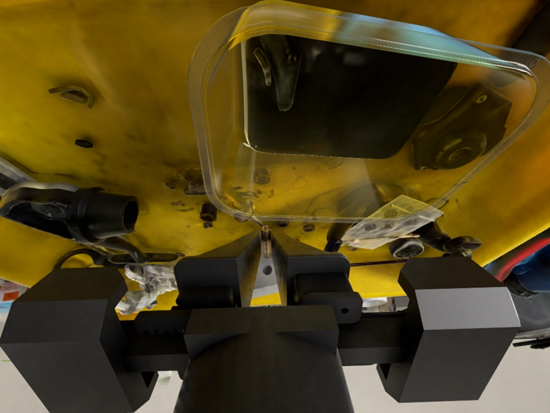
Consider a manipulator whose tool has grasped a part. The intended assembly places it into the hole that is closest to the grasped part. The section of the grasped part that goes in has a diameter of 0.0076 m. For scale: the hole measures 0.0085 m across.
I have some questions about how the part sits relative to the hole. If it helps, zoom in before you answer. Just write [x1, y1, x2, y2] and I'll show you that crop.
[230, 210, 330, 310]
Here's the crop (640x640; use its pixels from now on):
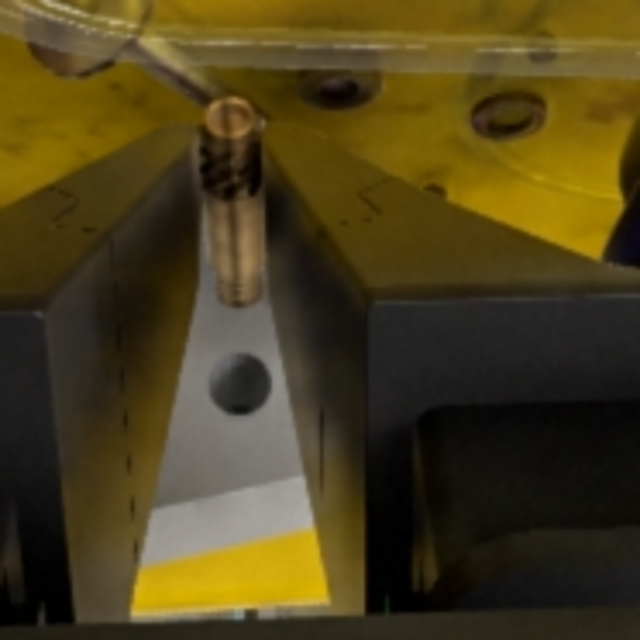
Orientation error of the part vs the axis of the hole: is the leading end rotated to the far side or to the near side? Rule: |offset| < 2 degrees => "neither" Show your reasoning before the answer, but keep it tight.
If it were straight, the part would be seen about 24° from end-on
It's seen about 35° from end-on
Its tail end leans 35 - 24 = 11° to the far side, so its leading end points to the near side
So: near side
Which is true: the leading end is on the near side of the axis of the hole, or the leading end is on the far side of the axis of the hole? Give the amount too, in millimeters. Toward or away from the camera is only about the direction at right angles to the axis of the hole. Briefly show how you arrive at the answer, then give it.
Leading end at (239, 286), hole at (239, 383)
Gap along the axis ≈ 12.9 mm
Pushed straight in, it lands at (238, 326)
Its miss has a component of 57.3 px to the far side
Scale that way ≈ 7.17 px/mm
Offset = 57.3 / 7.17 = 8.0 mm
So: far side, 8.0 mm
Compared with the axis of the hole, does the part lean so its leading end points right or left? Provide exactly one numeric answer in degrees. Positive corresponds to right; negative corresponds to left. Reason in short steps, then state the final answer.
Leading end at (239, 286)
30 mm back along its center line: (230, 134)
If it were straight, that would be at (240, 174)
The difference has a component of 10.2 px left
At about 8.77 px/mm, that's 10.2 / 8.77 = 1.2 mm
Its tail end leans asin(1.2 / 30) = 2° that way, so its leading end points right
So: +2
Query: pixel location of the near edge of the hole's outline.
(239, 415)
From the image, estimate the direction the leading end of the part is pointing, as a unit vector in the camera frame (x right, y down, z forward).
[0.01, 0.72, 0.69]
